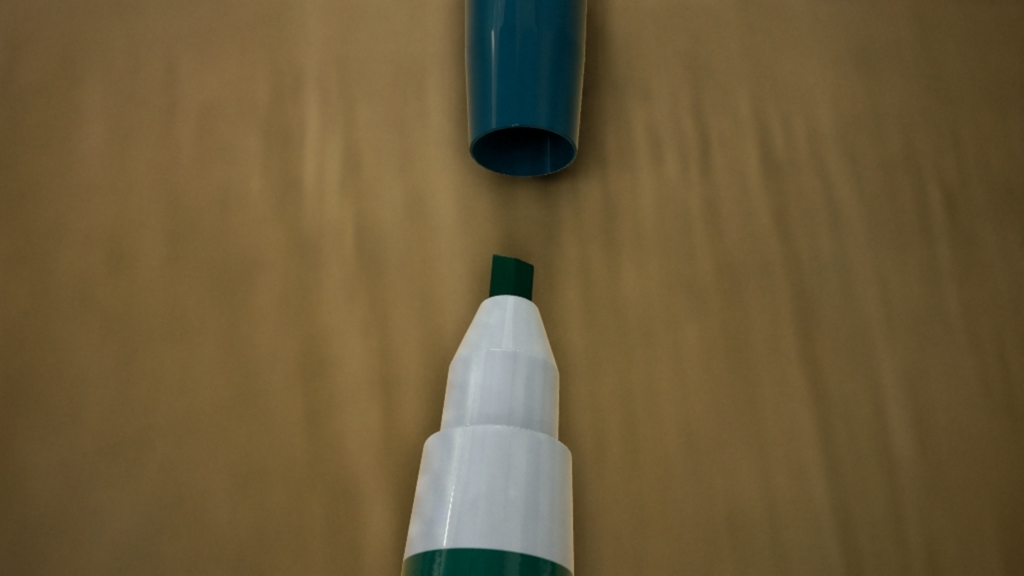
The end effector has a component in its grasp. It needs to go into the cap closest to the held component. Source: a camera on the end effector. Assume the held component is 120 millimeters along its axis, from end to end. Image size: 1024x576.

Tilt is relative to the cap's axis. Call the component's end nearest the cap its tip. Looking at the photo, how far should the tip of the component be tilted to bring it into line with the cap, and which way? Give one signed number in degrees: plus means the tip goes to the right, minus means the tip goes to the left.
-3°
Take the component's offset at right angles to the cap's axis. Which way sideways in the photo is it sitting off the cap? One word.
left
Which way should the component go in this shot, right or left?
It should go right.
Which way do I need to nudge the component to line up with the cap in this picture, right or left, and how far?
Right, 1.4 mm
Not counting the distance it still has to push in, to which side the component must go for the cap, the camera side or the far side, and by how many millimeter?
To the far side, 9.1 mm.
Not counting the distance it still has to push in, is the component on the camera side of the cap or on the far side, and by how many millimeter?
On the camera side, 9.1 mm.
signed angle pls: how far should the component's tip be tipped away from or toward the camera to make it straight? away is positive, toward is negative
-6°
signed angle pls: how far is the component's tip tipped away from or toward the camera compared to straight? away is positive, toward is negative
+6°
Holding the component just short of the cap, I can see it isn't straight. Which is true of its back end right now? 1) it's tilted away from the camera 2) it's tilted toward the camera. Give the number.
2
